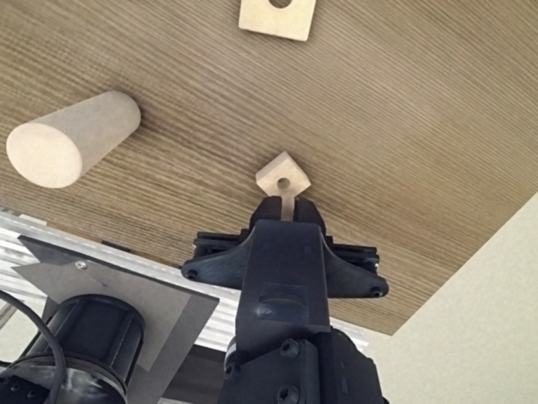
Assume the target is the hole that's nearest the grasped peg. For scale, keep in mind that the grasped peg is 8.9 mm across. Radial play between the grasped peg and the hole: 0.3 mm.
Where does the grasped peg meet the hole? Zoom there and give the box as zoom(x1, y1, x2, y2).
zoom(250, 140, 350, 240)
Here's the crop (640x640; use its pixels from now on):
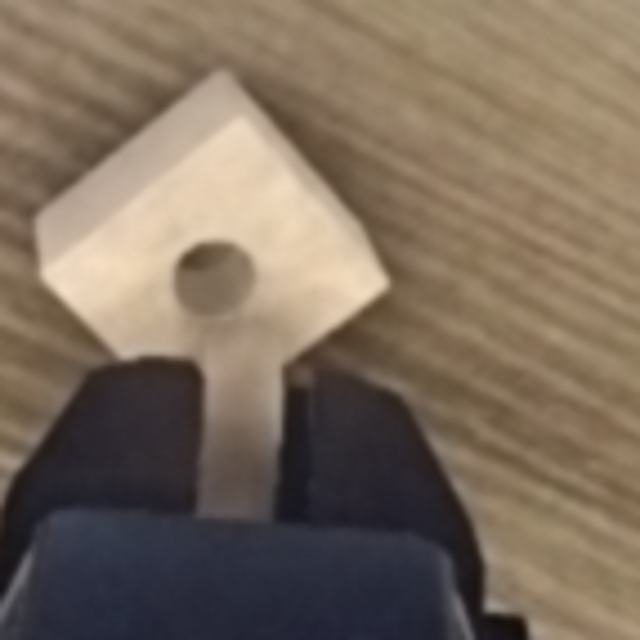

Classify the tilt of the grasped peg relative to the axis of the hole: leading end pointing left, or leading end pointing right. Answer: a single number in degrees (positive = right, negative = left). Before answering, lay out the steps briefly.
Leading end at [244, 346]
30 mm back along its center line: [236, 490]
If it were straight, that would be at [286, 475]
The difference has a component of 52.8 px left
At about 9.56 px/mm, that's 52.8 / 9.56 = 5.5 mm
Its back end leans asin(5.5 / 30) = 11° that way, so its leading end points right
So: 11

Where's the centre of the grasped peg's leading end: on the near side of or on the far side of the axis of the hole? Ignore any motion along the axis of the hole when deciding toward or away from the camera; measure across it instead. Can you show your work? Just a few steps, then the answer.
Leading end at [244, 346], hole at [214, 281]
Gap along the axis ≈ 1.7 mm
Pushed straight in, it lands at [242, 339]
Its miss has a component of 63.8 px to the far side
Scale that way ≈ 7.59 px/mm
Offset = 63.8 / 7.59 = 8.4 mm
So: Far side
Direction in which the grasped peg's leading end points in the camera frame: [0.09, -0.52, 0.85]
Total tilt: 11°
